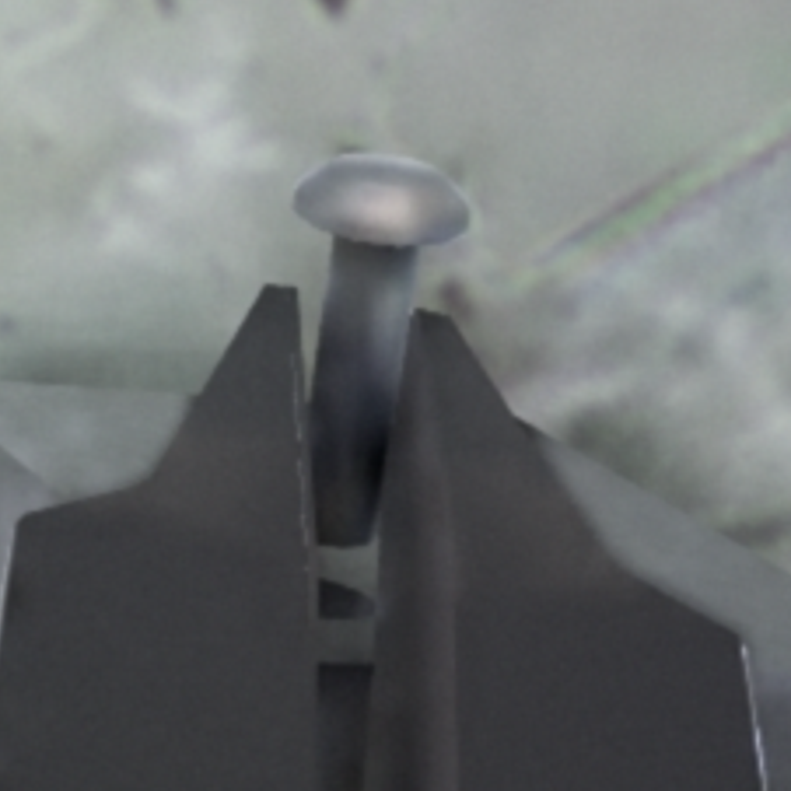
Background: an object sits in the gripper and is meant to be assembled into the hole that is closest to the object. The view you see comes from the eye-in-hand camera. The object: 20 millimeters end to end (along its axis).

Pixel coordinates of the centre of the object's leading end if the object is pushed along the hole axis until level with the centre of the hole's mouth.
(325, 569)
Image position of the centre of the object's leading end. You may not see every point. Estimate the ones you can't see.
(333, 530)
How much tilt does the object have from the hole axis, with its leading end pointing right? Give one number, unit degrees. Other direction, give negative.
4
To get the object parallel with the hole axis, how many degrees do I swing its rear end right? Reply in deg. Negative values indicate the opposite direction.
4
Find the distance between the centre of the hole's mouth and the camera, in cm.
16.1 cm
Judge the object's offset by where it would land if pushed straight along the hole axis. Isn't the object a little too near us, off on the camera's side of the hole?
No
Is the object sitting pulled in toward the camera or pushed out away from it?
Pushed out away from the camera, 5 mm.
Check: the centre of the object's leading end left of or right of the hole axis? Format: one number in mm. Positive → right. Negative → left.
0
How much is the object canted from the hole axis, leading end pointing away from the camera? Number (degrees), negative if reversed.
9
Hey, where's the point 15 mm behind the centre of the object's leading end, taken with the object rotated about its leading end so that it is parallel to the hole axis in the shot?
(396, 257)
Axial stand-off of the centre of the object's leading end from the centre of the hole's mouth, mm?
2 mm
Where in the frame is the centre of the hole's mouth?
(311, 595)
